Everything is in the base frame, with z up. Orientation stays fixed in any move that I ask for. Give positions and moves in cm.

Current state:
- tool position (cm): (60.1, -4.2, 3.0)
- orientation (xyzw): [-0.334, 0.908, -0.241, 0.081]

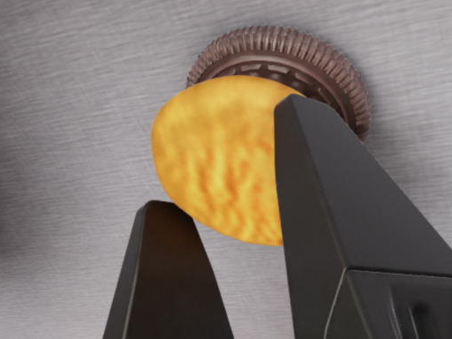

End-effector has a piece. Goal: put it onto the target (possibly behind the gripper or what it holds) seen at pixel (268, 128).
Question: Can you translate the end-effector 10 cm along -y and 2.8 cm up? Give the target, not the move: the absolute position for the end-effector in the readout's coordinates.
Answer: (60.1, -14.2, 5.8)
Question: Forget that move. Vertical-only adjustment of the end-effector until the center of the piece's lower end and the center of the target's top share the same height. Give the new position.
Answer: (60.1, -4.2, 1.5)
